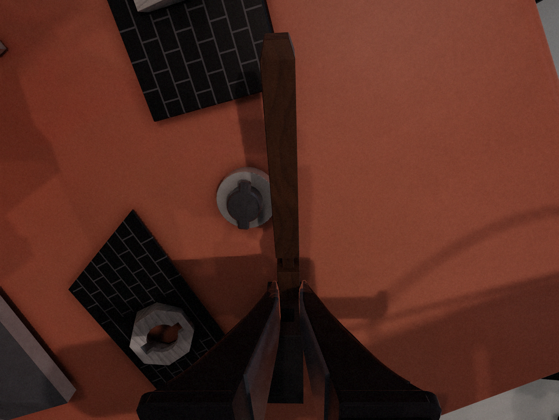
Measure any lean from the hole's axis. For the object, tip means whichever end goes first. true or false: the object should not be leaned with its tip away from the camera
true
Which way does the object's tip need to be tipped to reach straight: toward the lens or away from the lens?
Toward the lens, by 18°.
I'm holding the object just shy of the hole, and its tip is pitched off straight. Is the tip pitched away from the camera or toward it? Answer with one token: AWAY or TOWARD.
AWAY
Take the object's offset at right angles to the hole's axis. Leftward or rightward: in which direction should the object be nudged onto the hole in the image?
Leftward
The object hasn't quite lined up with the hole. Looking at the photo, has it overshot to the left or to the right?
It has overshot to the right.
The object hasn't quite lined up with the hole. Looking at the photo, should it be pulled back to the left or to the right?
It should be pulled back to the left.
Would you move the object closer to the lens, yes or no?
No
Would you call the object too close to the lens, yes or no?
Yes
